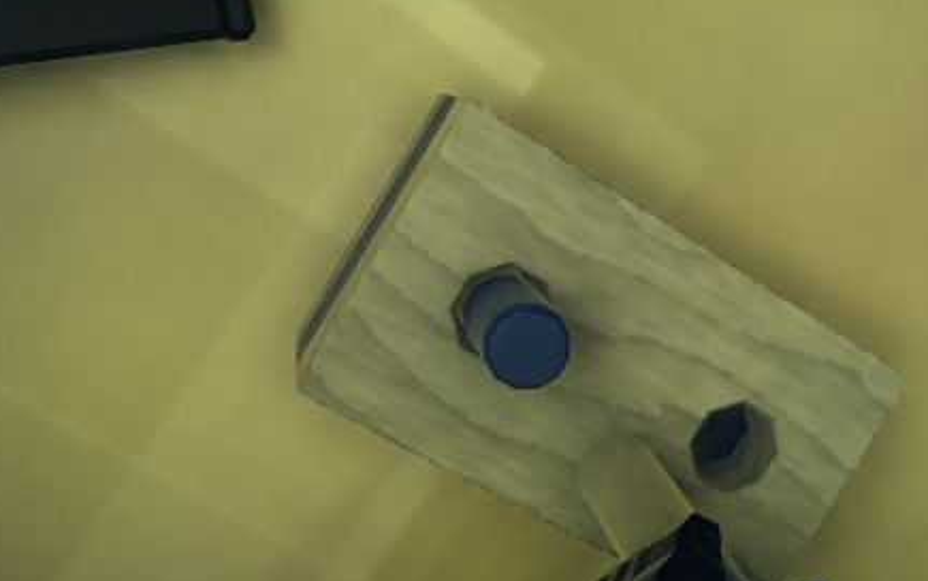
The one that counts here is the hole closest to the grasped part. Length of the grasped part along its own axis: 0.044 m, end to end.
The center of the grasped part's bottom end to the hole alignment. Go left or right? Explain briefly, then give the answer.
Leading end at [614, 469], hole at [735, 448]
Gap along the axis ≈ 2.9 mm
Pushed straight in, it lands at [608, 462]
Its miss has a component of 127.1 px left
Scale that way ≈ 8.33 px/mm
Offset = 127.1 / 8.33 = 15.3 mm
Answer: right

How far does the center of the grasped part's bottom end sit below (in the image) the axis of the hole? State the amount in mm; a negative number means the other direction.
+0.3

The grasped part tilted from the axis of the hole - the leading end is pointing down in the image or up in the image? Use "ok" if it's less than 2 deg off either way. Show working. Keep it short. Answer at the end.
Leading end at [614, 469]
10 mm back along its center line: [640, 508]
If it were straight, that would be at [636, 498]
The difference has a component of 10.6 px down in the image
At about 9.06 px/mm, that's 10.6 / 9.06 = 1.2 mm
Its back end leans asin(1.2 / 10) = 7° that way, so its leading end points up in the image
Answer: up

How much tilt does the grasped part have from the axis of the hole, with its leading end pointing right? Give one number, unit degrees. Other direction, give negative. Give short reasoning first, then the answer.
Leading end at [614, 469]
10 mm back along its center line: [640, 508]
If it were straight, that would be at [636, 498]
The difference has a component of 3.9 px right
At about 9.27 px/mm, that's 3.9 / 9.27 = 0.4 mm
Its back end leans asin(0.4 / 10) = 2° that way, so its leading end points left
Answer: -2

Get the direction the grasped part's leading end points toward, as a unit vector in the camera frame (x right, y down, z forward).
[-0.31, -0.31, 0.90]

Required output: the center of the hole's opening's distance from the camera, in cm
15.0 cm

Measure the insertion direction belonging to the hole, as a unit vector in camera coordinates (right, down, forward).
[-0.27, -0.20, 0.94]

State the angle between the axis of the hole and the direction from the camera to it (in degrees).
25 deg
